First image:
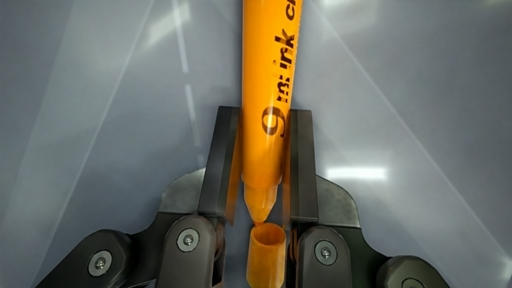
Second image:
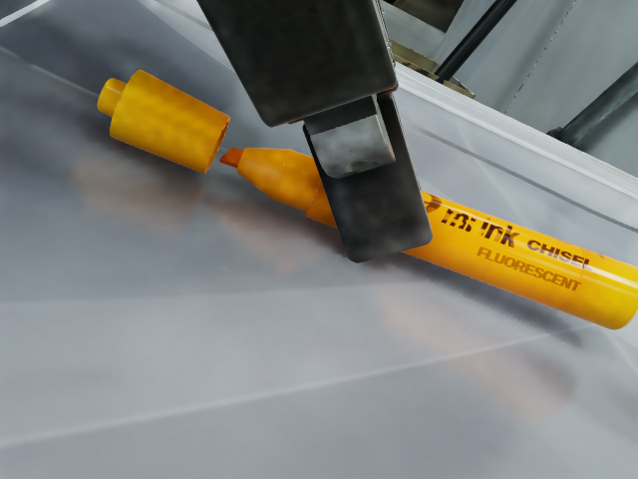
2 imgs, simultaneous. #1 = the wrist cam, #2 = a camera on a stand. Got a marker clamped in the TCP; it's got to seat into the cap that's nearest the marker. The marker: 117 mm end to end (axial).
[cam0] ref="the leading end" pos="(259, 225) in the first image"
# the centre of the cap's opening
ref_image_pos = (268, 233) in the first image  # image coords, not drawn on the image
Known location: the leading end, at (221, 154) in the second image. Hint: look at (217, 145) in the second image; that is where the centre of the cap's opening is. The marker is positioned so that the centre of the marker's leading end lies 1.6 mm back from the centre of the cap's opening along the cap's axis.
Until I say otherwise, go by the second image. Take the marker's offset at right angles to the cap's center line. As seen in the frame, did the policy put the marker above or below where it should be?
Below

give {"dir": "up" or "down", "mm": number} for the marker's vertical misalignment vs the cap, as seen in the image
{"dir": "down", "mm": 1.7}

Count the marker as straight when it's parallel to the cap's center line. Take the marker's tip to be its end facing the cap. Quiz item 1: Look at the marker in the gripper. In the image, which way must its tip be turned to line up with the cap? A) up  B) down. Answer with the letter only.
A

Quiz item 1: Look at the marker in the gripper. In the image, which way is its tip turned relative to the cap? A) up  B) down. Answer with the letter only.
B

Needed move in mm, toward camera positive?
5.2 mm

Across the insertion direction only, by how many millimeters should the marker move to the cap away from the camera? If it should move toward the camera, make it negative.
-5.2 mm

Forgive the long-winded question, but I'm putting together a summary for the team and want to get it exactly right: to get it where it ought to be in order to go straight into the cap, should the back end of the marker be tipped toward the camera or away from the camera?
Away

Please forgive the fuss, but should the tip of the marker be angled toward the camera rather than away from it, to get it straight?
Yes
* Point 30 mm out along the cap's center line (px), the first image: (272, 173)
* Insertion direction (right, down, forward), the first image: [-0.05, 0.95, 0.30]
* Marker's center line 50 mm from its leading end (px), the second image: (399, 219)
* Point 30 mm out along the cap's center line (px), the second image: (324, 195)
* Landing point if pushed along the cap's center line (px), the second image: (216, 152)
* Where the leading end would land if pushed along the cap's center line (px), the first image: (259, 228)

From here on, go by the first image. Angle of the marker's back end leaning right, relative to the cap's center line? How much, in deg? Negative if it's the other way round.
0

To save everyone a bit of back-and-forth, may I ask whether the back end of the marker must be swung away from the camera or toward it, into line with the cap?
Away

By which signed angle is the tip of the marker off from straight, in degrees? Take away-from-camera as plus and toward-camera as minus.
+5°
